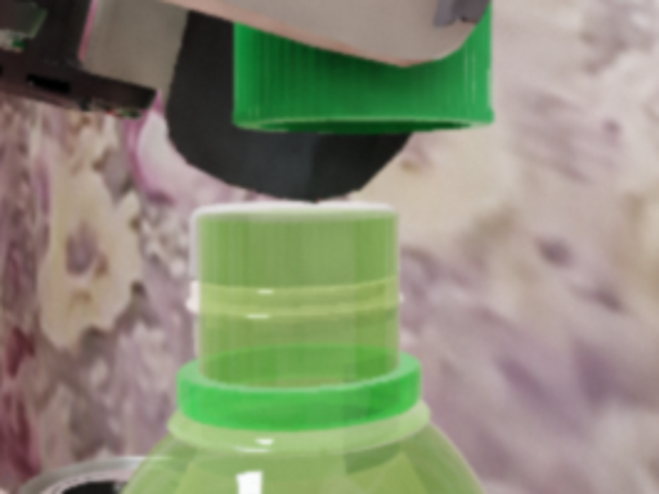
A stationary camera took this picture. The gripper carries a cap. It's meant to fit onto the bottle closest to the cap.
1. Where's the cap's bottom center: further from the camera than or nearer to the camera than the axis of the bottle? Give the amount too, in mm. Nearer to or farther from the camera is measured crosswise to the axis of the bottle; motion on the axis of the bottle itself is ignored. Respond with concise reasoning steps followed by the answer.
Bottom at [365, 126], bottle at [301, 365]
Gap along the axis ≈ 30.4 mm
Pushed straight on, it lands at [367, 373]
Its miss has a component of 10.7 px nearer to the camera
Scale that way ≈ 1.67 px/mm
Offset = 10.7 / 1.67 = 6.4 mm
Answer: Nearer, 6.4 mm
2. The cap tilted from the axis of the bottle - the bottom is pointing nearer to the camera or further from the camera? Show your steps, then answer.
If it were straight, the cap would be seen about 90° from end-on
It's seen about 93° from end-on
Its upper end leans 93 - 90 = 3° further from the camera, so its bottom points nearer to the camera
Answer: Nearer
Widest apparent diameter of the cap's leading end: 261 px
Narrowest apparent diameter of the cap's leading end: 16 px
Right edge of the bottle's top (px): [422, 361]
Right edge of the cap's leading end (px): [493, 126]
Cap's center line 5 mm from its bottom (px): [365, 85]
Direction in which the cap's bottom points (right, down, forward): [0.01, 1.00, -0.01]
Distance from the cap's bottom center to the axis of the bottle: 10.4 mm
